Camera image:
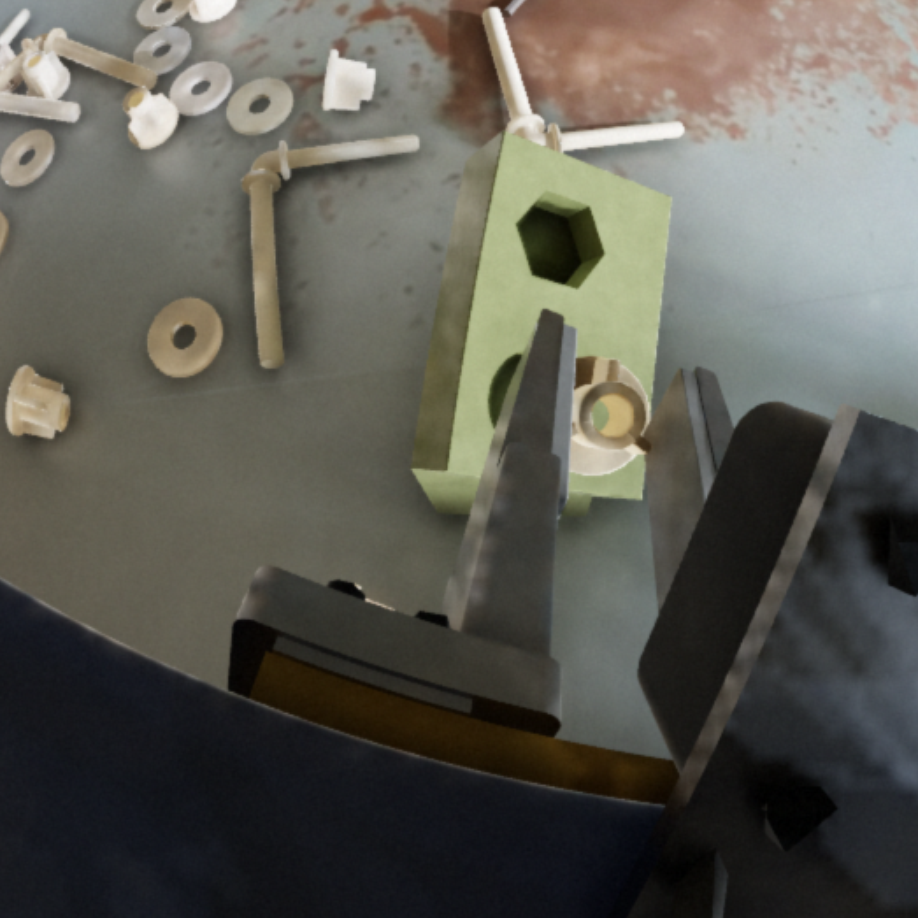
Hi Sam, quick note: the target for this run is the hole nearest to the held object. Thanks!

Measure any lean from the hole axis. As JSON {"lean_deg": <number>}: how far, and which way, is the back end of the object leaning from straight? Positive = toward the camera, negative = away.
{"lean_deg": 19}
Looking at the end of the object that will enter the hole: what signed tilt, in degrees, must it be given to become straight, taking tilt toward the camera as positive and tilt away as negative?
19°
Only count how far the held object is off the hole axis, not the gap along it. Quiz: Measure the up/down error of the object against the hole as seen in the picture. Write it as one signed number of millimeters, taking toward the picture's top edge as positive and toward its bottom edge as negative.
-4 mm
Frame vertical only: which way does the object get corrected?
Toward the top
